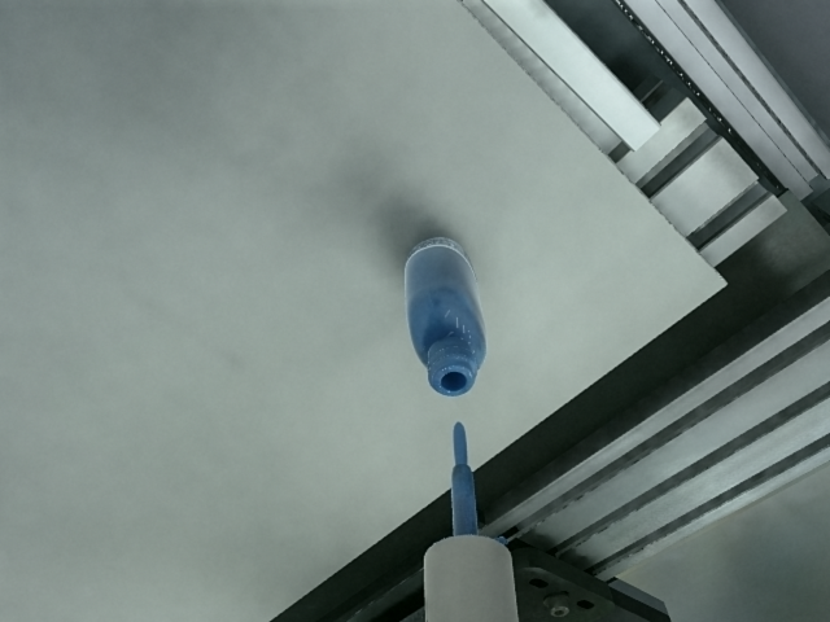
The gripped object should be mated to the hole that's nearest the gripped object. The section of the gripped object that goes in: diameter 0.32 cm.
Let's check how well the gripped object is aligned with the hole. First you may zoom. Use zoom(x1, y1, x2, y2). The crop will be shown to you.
zoom(360, 330, 580, 550)
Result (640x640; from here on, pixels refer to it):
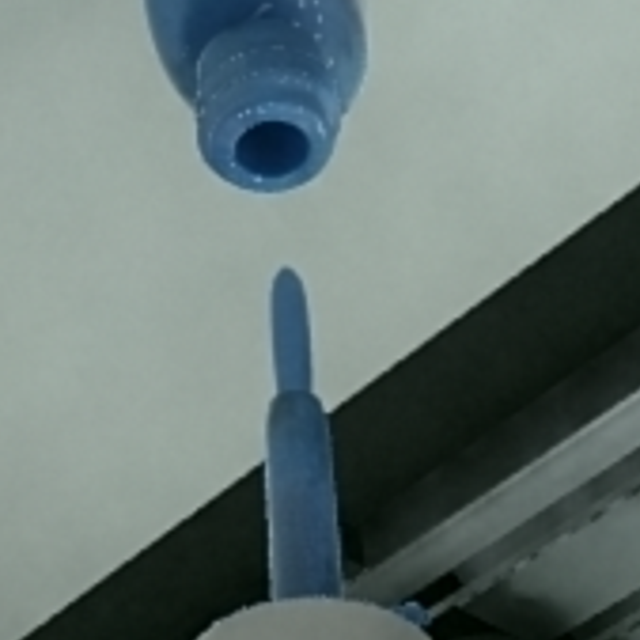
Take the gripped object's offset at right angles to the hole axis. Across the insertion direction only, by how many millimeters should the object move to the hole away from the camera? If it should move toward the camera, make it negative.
-4.2 mm
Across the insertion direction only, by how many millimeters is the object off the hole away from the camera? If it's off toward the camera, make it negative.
+4.2 mm
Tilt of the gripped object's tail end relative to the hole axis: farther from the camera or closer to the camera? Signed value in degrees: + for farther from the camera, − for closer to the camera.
1
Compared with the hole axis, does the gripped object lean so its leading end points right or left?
right
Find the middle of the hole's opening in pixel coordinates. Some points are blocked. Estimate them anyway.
(272, 149)
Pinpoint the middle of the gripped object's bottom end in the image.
(286, 272)
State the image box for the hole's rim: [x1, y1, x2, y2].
[235, 123, 307, 176]
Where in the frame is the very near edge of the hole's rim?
(268, 122)
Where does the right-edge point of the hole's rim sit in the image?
(308, 145)
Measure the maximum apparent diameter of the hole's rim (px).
72 px
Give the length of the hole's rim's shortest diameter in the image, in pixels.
53 px
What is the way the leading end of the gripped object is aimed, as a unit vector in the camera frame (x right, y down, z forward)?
[0.01, -0.60, 0.80]
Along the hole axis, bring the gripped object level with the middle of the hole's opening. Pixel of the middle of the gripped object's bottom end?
(275, 185)
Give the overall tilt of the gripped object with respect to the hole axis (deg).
2 degrees
